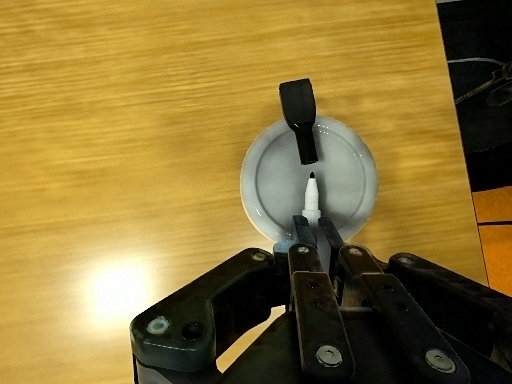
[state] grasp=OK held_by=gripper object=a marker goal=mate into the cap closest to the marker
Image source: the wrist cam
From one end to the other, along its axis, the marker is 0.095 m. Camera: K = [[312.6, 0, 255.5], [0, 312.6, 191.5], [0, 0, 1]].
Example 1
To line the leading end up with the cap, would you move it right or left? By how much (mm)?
0 mm
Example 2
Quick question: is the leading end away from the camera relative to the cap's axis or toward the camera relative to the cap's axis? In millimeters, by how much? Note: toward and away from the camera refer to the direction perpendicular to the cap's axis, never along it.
Hard to tell from this view: somewhere between 14 mm toward and 4 mm away. I'd look again from closer, or from another side.
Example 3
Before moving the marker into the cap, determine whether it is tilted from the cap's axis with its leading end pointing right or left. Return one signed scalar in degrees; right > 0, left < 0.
12.4
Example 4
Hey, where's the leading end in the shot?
(312, 171)
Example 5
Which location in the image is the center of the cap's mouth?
(309, 163)
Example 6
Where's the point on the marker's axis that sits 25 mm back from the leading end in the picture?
(311, 217)
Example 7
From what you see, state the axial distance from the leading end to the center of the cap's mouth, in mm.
5 mm
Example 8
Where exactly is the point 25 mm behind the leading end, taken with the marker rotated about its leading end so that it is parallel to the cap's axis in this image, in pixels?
(321, 216)
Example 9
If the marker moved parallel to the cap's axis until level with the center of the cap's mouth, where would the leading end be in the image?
(310, 161)
